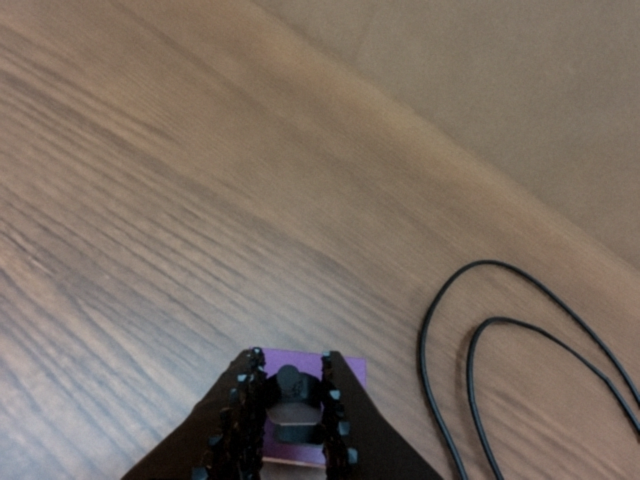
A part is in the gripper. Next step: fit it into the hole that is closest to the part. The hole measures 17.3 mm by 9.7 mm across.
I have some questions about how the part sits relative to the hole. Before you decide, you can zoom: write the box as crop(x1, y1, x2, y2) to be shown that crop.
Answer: crop(230, 330, 360, 460)
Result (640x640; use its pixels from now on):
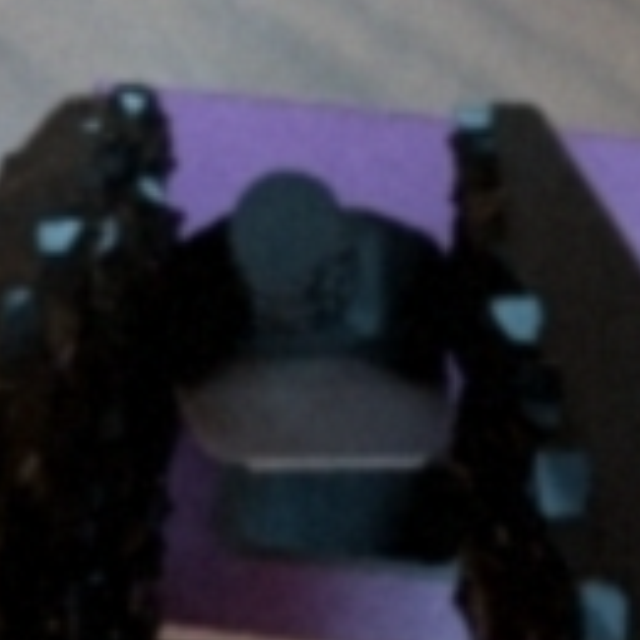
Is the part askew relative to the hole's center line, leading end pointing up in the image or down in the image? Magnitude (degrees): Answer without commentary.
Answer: Down, 3°
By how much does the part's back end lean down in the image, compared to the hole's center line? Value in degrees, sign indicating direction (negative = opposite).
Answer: -3
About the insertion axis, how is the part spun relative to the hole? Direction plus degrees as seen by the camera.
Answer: CCW 7°
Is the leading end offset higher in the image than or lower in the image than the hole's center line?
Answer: Higher
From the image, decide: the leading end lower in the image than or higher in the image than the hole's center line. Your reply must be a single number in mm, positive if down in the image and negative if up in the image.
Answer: -1.4
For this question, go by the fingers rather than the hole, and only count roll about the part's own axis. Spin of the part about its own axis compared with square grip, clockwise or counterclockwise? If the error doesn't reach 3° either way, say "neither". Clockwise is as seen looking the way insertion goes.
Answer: neither
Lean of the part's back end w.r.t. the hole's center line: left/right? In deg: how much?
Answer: Left, 1°
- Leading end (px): (337, 430)
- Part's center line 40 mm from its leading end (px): (289, 245)
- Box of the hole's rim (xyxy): [230, 392, 479, 570]
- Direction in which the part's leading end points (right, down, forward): [0.01, 0.65, 0.76]
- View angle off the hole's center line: 7°
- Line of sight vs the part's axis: 12°
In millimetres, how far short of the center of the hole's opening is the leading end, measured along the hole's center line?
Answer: Unclear when looking along the axis: probably 2 to 17 mm. A side view would help.
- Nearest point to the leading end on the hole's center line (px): (351, 454)
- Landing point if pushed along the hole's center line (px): (344, 456)
